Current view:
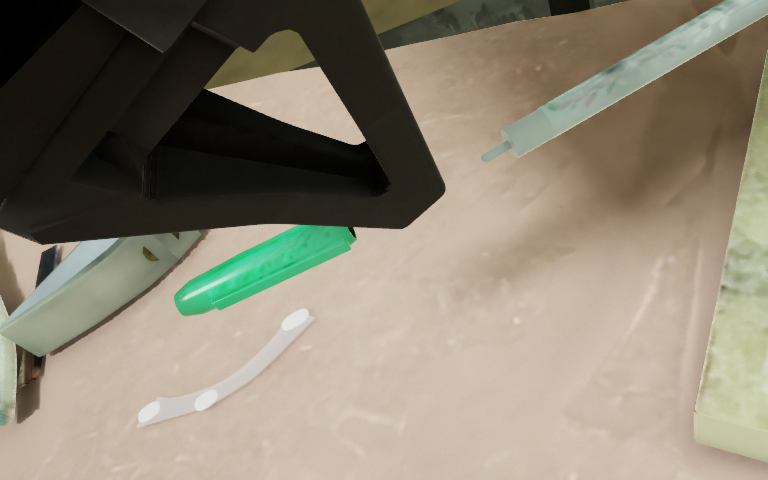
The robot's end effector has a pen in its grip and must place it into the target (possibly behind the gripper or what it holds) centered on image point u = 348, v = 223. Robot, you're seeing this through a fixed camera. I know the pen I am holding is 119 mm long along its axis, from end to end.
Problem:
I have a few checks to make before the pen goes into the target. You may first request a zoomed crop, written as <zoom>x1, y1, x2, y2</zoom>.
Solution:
<zoom>210, 0, 620, 410</zoom>
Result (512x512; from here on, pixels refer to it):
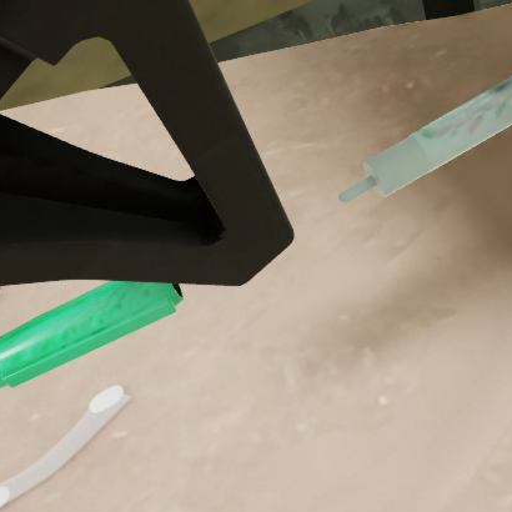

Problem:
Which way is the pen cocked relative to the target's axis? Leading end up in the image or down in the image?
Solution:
down

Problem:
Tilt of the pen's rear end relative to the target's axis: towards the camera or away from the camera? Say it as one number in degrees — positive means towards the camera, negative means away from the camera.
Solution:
-5

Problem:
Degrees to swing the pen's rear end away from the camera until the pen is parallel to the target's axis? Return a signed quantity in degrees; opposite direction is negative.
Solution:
-5

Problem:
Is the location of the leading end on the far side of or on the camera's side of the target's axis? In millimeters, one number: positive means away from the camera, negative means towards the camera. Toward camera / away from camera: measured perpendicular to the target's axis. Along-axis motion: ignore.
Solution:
-3

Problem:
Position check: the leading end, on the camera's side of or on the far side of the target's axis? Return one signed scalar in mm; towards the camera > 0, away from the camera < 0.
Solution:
3

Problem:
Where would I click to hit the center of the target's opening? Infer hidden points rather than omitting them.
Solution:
(173, 279)

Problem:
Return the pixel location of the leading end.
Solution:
(339, 200)

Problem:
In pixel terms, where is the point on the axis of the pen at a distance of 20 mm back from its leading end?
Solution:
(436, 144)

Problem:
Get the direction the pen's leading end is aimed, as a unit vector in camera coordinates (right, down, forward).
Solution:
[-0.87, 0.50, 0.02]

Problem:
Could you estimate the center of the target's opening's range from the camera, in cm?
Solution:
14.2 cm

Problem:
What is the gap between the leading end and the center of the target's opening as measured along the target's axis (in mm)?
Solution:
34

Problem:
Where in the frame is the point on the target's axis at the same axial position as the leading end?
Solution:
(337, 199)

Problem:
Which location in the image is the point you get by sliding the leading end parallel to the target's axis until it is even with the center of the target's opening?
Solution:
(171, 281)
